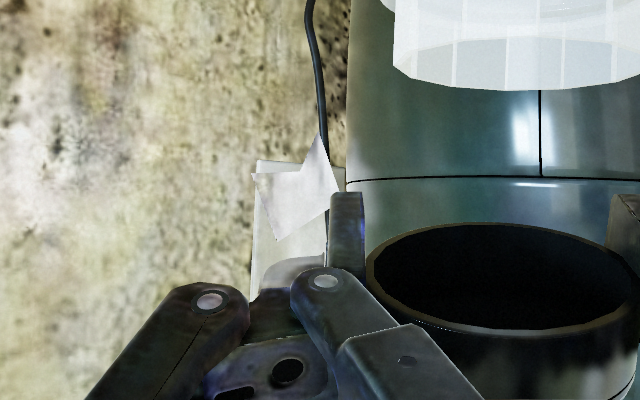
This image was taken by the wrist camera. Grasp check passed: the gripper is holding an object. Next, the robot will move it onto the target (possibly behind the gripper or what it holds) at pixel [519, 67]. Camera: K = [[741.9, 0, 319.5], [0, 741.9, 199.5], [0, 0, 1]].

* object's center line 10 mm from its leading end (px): (495, 313)
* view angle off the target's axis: 78°
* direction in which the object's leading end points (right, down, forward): [-0.03, -0.95, -0.33]
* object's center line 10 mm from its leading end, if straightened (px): (495, 318)
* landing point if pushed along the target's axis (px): (505, 73)
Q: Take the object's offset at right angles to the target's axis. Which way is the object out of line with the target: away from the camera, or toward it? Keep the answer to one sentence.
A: It is out of line away from the camera.
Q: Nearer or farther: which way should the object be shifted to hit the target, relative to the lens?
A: Nearer
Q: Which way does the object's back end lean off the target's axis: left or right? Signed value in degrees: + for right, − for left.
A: -1
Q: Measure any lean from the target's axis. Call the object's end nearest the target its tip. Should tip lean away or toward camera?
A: away
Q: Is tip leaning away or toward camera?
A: toward
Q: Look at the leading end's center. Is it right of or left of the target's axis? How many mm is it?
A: 2.5 mm left
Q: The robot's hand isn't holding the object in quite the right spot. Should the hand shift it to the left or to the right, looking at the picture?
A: It should shift it to the right.
